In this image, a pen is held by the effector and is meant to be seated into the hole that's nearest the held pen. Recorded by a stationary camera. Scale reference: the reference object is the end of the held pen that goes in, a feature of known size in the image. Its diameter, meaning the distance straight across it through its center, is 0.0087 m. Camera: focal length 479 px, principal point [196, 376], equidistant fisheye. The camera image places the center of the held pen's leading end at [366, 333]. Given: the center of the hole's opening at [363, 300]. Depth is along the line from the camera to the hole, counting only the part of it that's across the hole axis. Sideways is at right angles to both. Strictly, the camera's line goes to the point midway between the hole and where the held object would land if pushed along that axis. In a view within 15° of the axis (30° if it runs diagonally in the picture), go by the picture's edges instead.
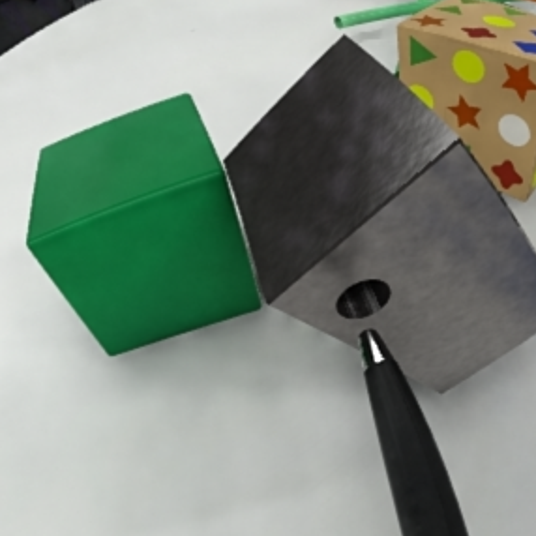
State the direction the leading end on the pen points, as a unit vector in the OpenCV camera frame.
[-0.11, -0.82, 0.56]
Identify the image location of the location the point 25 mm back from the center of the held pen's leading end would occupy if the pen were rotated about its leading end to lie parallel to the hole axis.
[419, 480]
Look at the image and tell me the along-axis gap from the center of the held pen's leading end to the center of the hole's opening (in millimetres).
6.8 mm
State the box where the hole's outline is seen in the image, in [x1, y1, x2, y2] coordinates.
[336, 279, 391, 319]
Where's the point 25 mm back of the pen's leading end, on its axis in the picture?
[418, 480]
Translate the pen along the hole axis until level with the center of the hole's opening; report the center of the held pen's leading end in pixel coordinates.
[353, 301]
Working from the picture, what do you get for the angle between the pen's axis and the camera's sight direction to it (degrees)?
56°
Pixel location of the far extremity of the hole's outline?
[370, 315]
